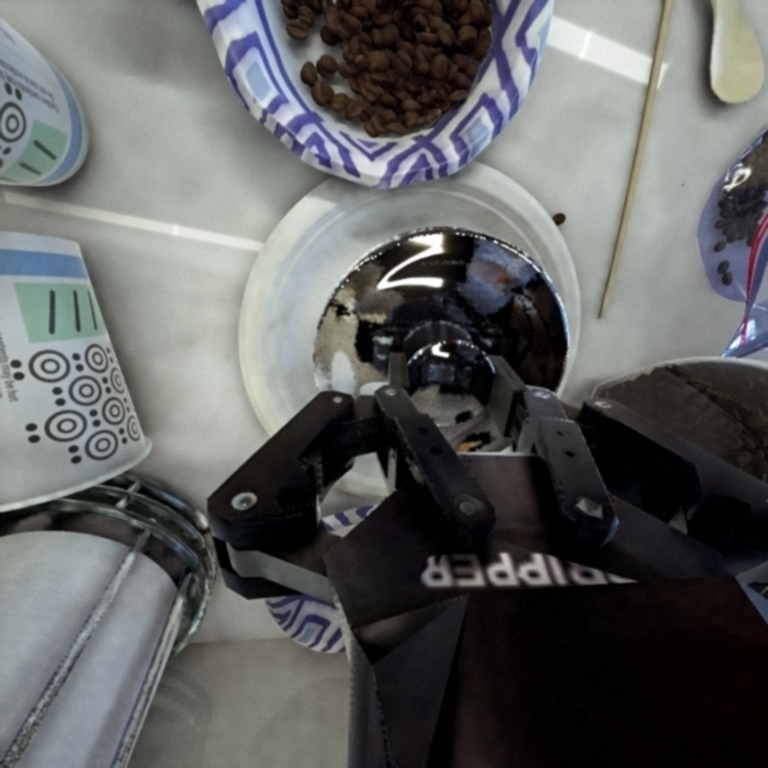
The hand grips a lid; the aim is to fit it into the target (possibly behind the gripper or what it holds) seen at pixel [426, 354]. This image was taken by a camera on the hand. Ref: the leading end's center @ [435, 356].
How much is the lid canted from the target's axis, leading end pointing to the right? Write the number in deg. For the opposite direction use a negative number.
+10
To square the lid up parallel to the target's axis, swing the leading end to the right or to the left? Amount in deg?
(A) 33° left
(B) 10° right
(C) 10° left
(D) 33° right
C
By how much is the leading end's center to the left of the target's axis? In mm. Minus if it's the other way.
+5
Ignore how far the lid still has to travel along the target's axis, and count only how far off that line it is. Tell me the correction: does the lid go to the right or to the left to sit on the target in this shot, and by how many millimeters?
To the right, 5 millimeters
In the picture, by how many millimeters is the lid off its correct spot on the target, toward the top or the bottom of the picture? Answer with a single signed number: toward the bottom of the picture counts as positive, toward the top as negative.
-9 mm
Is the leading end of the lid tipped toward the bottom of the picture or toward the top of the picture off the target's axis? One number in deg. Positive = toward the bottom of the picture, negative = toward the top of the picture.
-3
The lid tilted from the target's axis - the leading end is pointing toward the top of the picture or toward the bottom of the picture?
up
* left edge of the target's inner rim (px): [266, 363]
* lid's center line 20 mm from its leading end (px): [441, 369]
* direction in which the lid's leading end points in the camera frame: [-0.01, -0.41, 0.91]
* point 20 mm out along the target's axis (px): [435, 363]
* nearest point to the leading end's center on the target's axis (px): [443, 370]
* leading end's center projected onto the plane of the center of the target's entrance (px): [418, 341]
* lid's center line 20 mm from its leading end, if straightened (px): [448, 367]
